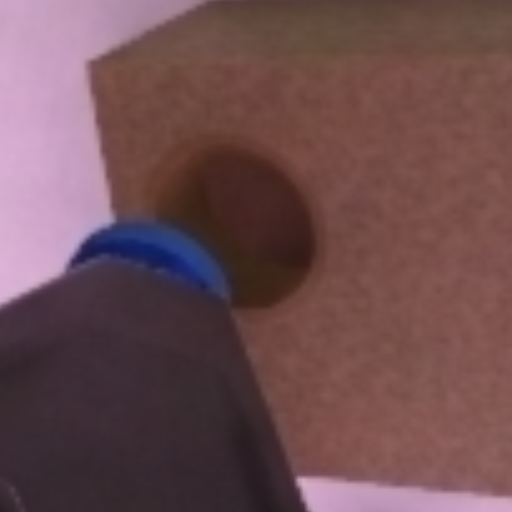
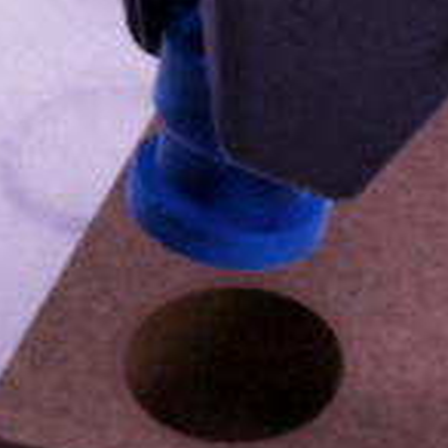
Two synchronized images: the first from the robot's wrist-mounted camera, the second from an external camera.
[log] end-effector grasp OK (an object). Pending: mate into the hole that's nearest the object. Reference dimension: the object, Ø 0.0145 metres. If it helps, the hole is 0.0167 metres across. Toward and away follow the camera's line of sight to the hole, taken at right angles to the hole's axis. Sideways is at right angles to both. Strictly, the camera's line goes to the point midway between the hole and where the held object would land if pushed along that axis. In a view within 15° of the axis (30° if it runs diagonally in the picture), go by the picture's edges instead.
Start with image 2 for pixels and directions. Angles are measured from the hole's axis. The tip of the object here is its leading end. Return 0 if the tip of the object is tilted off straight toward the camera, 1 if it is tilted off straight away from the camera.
0

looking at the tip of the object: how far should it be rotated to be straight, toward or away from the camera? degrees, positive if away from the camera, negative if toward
+6°

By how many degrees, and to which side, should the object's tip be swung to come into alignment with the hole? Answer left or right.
12 degrees, right

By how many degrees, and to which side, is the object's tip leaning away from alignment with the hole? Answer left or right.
12 degrees, left

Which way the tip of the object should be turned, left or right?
It should be turned to the right.
